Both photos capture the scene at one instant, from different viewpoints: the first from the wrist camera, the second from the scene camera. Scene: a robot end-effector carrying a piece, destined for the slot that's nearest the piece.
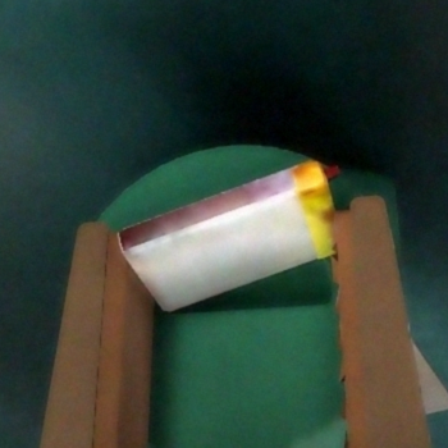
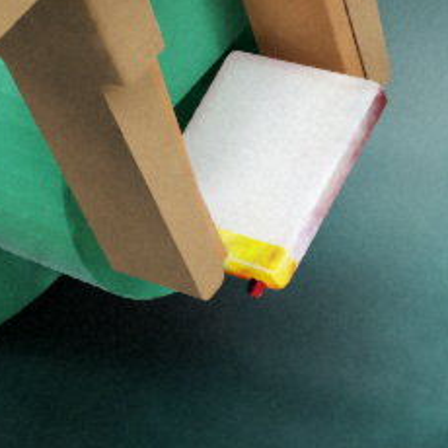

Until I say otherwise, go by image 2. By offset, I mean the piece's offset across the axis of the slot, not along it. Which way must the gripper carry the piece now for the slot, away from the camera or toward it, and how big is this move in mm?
Away from the camera, 1 mm.
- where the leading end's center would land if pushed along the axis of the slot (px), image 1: [252, 274]
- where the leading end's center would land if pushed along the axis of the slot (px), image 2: [178, 143]
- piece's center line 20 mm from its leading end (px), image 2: [322, 188]
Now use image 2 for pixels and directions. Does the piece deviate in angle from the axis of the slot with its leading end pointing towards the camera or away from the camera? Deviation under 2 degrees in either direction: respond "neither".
neither
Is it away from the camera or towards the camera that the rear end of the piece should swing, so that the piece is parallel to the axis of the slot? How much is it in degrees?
towards, 1 degree
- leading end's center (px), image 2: [182, 144]
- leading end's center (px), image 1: [251, 273]
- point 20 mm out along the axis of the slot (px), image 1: [192, 218]
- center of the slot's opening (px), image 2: [194, 114]
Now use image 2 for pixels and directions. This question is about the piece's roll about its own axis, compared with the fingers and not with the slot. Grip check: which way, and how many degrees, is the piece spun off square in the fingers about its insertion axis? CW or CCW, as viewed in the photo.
CCW 17°
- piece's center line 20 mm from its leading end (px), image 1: [219, 203]
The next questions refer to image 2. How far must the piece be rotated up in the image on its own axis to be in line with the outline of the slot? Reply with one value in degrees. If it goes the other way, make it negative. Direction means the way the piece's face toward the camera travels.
+16
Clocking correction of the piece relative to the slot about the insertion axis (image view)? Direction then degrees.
CW 16 deg
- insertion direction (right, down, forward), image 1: [0.25, 0.59, 0.77]
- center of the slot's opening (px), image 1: [224, 286]
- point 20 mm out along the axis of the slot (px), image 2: [333, 157]
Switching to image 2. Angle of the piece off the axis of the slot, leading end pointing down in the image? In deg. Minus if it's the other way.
+1
